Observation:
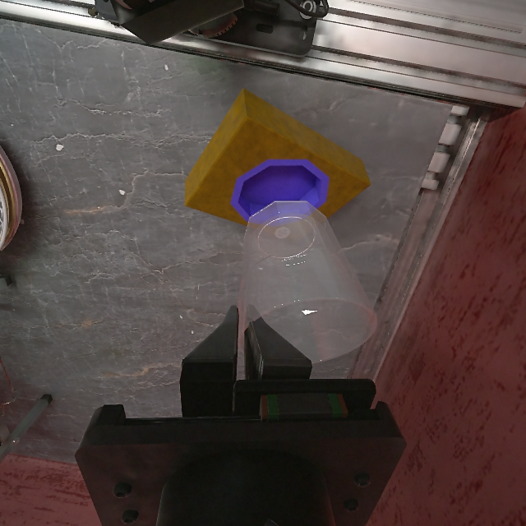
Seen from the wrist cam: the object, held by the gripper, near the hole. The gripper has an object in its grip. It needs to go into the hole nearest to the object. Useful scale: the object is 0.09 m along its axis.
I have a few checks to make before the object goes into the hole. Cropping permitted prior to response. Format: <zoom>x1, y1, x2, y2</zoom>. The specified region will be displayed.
<zoom>160, 100, 440, 380</zoom>
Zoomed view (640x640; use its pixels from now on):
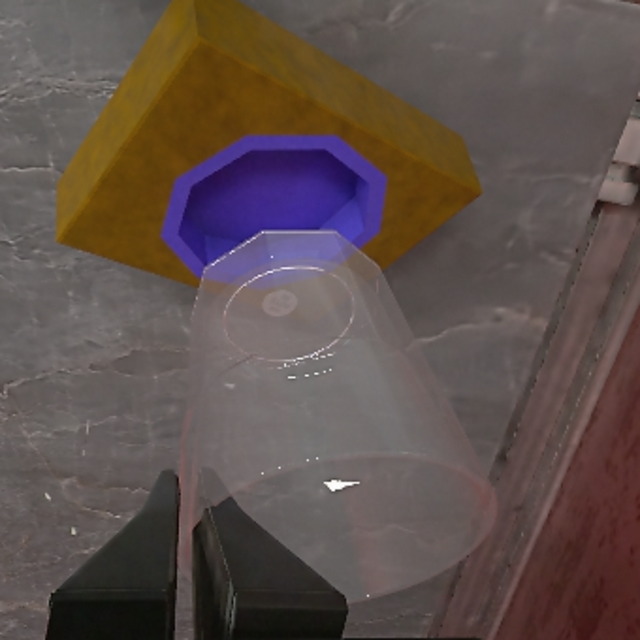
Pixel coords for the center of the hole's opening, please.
(274, 220)
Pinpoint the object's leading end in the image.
(286, 301)
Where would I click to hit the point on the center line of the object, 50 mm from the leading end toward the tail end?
(310, 419)
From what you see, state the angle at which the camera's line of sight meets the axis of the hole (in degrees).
49°
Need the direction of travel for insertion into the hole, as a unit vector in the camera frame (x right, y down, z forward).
[-0.10, -0.87, 0.49]
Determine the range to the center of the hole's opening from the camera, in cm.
27.0 cm
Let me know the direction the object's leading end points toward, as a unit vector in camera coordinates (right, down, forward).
[-0.10, -0.76, 0.65]
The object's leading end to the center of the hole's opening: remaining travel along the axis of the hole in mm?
39.4 mm
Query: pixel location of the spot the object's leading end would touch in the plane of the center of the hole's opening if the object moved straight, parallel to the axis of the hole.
(271, 213)
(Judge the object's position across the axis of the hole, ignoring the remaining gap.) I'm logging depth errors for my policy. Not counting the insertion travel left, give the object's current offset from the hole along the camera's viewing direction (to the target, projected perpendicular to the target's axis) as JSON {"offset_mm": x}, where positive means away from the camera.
{"offset_mm": -4.3}
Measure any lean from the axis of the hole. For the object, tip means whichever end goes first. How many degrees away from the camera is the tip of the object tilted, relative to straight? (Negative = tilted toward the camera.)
11°
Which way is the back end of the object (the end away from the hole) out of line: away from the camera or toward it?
Toward it
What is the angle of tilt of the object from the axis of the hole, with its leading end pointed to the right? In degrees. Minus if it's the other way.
-1
